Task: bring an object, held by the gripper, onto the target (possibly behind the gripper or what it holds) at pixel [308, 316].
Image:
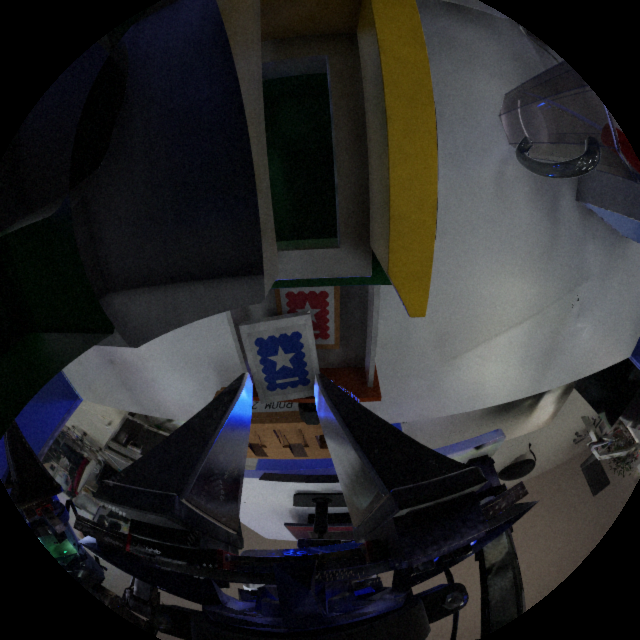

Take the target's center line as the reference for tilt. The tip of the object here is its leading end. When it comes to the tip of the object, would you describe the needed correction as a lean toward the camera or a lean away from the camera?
Toward
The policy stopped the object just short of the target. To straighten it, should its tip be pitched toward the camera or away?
Its tip should be pitched toward the camera.
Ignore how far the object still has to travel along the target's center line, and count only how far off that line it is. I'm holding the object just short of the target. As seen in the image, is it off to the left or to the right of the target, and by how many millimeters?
To the left, 7.6 mm
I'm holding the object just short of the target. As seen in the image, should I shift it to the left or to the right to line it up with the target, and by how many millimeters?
To the right, 7.6 mm
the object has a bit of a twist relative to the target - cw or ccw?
ccw
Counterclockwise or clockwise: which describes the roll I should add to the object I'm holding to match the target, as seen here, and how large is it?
Clockwise, 6°.
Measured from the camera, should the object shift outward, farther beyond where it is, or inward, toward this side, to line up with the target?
Inward
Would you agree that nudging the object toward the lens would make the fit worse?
No
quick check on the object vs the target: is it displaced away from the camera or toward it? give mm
away from the camera, 14.4 mm
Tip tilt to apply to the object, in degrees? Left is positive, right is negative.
-7°
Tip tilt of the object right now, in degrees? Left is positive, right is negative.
+7°
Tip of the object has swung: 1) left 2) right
1
